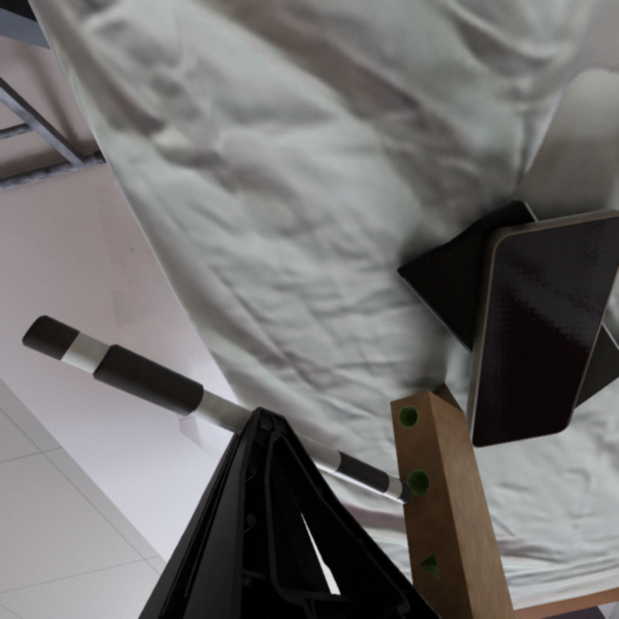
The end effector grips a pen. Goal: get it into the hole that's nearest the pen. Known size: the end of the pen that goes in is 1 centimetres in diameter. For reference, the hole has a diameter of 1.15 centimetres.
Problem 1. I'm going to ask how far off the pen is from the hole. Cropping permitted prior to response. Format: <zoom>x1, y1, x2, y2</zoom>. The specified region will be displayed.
<zoom>350, 450, 450, 550</zoom>
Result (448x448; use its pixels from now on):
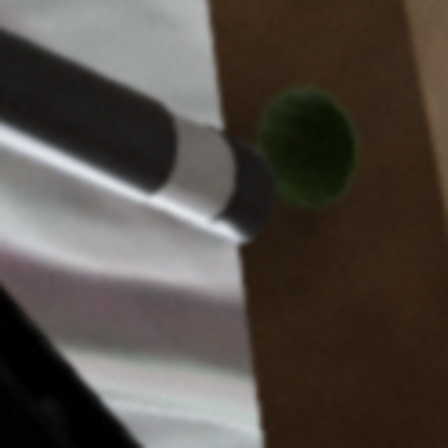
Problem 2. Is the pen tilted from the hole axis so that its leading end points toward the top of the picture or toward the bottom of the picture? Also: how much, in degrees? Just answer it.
6 degrees down
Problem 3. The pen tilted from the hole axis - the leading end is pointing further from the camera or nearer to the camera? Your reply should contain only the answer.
Nearer
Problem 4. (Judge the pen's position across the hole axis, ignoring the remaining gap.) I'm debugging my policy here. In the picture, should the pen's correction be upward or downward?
Upward
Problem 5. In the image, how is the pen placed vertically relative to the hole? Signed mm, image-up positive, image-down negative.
-6.3 mm
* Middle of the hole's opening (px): (306, 147)
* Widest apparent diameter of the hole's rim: 114 px
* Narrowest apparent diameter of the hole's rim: 93 px
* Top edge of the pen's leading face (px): (253, 144)
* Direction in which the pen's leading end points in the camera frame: [0.75, 0.51, 0.43]
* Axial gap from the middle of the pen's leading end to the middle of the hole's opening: 11.4 mm
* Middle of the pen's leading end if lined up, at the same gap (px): (253, 130)
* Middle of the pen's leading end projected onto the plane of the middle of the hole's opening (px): (297, 208)
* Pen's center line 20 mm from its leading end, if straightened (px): (138, 166)
